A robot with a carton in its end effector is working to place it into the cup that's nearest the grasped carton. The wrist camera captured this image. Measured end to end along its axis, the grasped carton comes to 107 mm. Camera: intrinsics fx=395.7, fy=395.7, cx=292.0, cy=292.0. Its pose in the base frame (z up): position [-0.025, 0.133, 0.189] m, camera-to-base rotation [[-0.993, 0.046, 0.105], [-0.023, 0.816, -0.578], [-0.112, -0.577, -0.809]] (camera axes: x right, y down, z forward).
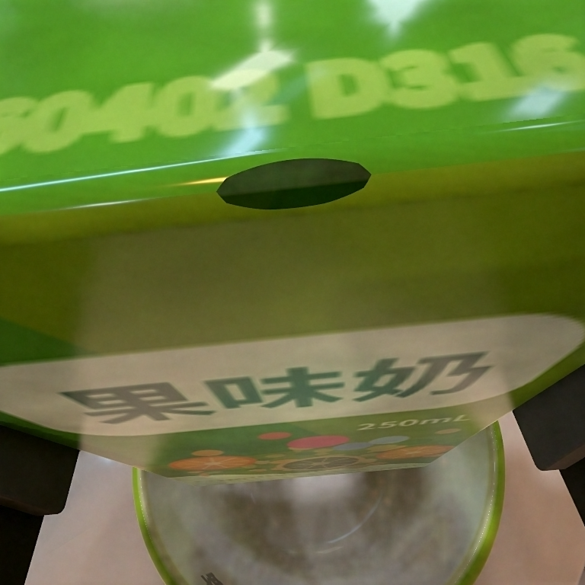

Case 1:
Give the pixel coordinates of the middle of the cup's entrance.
(308, 420)

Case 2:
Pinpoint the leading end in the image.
(303, 401)

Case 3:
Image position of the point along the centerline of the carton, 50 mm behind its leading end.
(289, 329)

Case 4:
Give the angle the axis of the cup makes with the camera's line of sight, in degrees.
18 degrees

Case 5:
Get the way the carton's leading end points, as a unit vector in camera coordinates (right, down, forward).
[0.08, 0.51, 0.86]

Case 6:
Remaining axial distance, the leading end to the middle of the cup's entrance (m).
0.0041 m

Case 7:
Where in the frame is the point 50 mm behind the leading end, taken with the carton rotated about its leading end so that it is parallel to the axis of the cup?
(280, 311)

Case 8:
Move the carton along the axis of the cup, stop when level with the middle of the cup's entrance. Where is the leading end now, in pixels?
(304, 405)

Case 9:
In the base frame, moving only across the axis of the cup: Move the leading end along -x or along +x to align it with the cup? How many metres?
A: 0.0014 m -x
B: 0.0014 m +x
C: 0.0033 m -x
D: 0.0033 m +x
A

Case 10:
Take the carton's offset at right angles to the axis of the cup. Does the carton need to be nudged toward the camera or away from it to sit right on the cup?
Toward it

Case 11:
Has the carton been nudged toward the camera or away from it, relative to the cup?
Away from it

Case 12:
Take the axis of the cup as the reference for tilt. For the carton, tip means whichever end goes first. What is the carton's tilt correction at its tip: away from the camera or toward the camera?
The tip needs 5° toward the camera.

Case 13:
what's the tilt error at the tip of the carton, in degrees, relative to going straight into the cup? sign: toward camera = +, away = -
-5°

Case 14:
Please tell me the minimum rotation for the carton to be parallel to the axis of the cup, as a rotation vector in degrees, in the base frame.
[5, 2, 0]

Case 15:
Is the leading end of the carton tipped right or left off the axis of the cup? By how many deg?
left, 1 degree

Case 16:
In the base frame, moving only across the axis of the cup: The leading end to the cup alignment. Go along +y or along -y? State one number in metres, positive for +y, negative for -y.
0.0044
